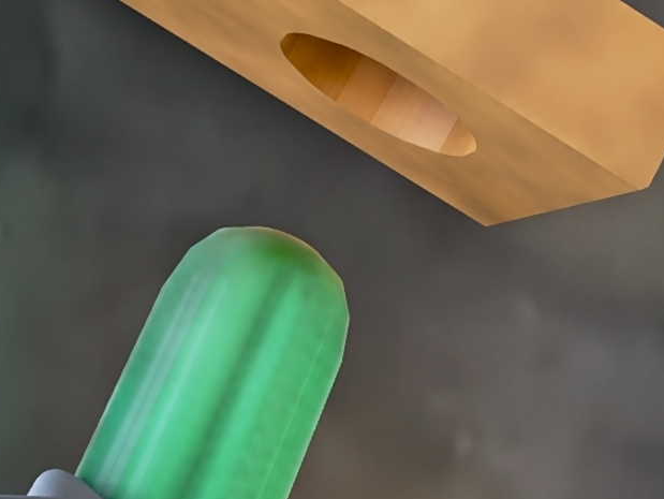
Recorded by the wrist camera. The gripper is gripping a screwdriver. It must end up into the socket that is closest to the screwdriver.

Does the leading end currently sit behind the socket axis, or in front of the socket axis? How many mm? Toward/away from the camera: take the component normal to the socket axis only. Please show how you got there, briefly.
Leading end at (286, 243), socket at (376, 96)
Gap along the axis ≈ 18.4 mm
Pushed straight in, it lands at (372, 94)
Its miss has a component of 0.2 px away from the viewer
Scale that way ≈ 2.42 px/mm
Offset = 0.2 / 2.42 = 0.1 mm
=> 0.1 mm behind
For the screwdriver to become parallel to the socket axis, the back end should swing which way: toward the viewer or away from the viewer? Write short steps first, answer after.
If it were straight, the screwdriver would be seen about 82° from end-on
It's seen about 71° from end-on
Its back end leans 82 - 71 = 11° toward the viewer, so its leading end points away from the viewer
=> away
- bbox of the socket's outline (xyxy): [280, 32, 476, 156]
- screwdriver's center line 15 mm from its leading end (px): (228, 376)
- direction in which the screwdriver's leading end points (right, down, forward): [0.36, -0.83, 0.43]
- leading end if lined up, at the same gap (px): (290, 245)
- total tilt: 13°
